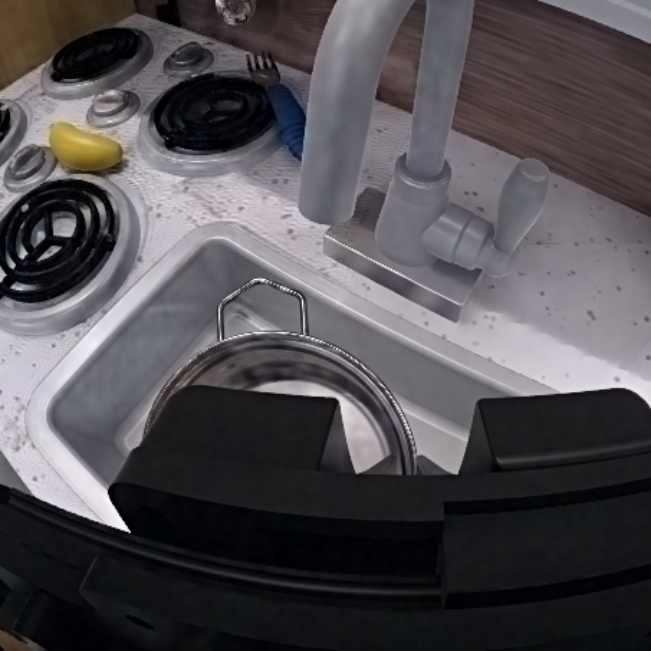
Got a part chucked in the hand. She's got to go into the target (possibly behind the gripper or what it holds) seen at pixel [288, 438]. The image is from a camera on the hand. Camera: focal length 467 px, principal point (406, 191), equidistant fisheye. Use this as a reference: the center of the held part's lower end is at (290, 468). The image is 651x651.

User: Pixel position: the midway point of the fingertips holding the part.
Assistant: (404, 464)
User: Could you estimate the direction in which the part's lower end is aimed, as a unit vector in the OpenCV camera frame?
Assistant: [0.01, 0.55, 0.84]
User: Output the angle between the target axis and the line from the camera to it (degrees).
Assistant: 16°
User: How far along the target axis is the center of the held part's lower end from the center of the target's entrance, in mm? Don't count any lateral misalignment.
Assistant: Can't tell exactly at this size: probably 20 to 45 mm. A closer look would help.
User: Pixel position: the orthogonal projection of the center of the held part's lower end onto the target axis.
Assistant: (277, 416)
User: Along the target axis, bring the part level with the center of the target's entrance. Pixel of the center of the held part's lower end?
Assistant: (299, 482)
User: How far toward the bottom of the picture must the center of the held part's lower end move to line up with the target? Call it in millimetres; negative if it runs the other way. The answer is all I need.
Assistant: -21.7
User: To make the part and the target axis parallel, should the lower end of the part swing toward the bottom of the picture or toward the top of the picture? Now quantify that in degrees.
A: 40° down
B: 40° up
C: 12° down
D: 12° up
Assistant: C
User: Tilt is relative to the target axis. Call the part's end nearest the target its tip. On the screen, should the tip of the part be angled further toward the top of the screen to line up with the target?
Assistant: No
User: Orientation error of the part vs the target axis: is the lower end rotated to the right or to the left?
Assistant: right
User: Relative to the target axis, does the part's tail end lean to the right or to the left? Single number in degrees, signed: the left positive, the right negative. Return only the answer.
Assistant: 6
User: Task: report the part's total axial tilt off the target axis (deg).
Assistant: 13°
